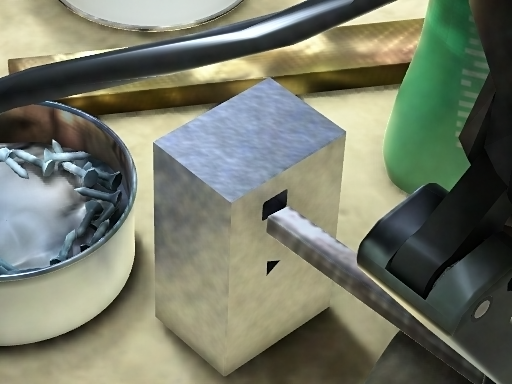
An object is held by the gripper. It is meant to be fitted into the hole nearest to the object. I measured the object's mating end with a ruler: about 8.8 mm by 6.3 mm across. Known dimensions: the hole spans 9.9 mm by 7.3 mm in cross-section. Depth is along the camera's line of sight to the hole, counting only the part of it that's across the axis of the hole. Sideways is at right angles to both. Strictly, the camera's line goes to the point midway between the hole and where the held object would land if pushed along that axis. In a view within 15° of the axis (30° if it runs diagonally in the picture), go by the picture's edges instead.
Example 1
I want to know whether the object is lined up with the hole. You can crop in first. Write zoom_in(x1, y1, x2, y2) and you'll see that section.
zoom_in(200, 150, 370, 320)
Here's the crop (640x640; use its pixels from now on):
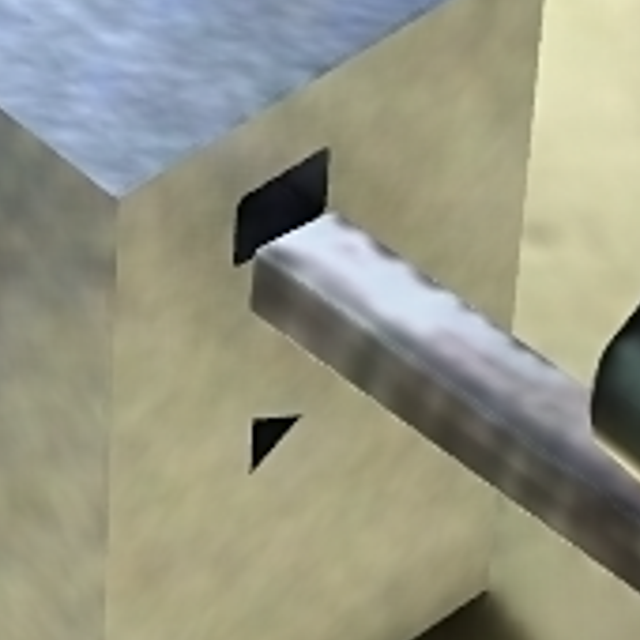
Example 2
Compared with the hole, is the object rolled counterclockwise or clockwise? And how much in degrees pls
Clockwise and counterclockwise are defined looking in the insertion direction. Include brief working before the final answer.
Across its leading end, its midline runs from [247, 279] to [331, 237]
Matched to the hole, that would run from [246, 284] to [331, 232]
So it's rolled about 7° clockwise
Answer: clockwise, 7°
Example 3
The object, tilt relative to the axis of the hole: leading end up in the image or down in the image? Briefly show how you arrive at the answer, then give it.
Leading end at [289, 258]
30 mm back along its center line: [568, 458]
If it were straight, that would be at [568, 473]
The difference has a component of 12.8 px up in the image
At about 13.62 px/mm, that's 12.8 / 13.62 = 0.9 mm
Its tail end leans asin(0.9 / 30) = 2° that way, so its leading end points down in the image
Answer: down
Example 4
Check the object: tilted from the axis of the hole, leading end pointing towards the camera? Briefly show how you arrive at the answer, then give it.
Leading end at [289, 258]
30 mm back along its center line: [568, 458]
If it were straight, that would be at [568, 473]
The difference has a component of 8.7 px towards the camera
At about 6.19 px/mm, that's 8.7 / 6.19 = 1.4 mm
Its tail end leans asin(1.4 / 30) = 3° that way, so its leading end points away from the camera
Answer: no
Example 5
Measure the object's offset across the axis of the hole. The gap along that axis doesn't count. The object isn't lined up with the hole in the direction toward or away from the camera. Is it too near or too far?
Too near
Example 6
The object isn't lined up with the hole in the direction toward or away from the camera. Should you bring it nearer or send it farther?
Farther
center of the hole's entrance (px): [281, 206]
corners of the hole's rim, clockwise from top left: [236, 200], [330, 143], [326, 212], [233, 270]
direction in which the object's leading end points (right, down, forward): [-0.67, -0.48, 0.56]
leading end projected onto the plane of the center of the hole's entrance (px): [243, 222]
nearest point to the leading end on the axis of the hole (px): [327, 242]
